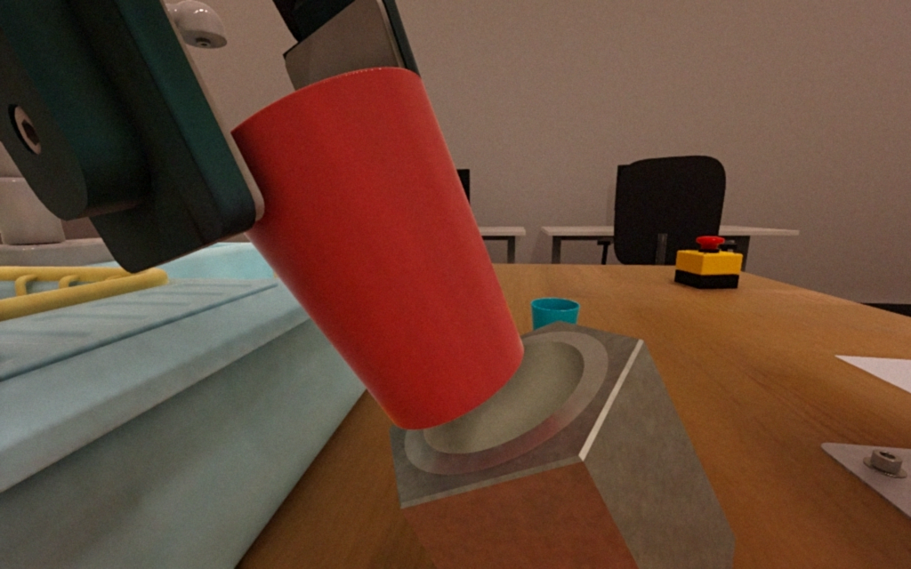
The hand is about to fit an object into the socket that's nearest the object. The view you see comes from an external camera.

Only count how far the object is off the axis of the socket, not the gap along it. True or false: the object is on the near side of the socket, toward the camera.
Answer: True
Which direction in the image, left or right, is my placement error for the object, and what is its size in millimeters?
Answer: Left, 6.9 mm
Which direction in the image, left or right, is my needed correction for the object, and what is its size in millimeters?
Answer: Right, 6.9 mm
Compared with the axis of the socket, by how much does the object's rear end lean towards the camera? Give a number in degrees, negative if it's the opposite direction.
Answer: +3
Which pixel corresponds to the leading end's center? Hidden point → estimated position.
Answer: (456, 376)
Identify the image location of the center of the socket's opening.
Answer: (499, 388)
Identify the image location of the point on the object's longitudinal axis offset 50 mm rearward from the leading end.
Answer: (332, 155)
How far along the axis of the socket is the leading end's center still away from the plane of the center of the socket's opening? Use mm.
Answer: 7.6 mm
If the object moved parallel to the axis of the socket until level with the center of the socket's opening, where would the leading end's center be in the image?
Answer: (473, 406)
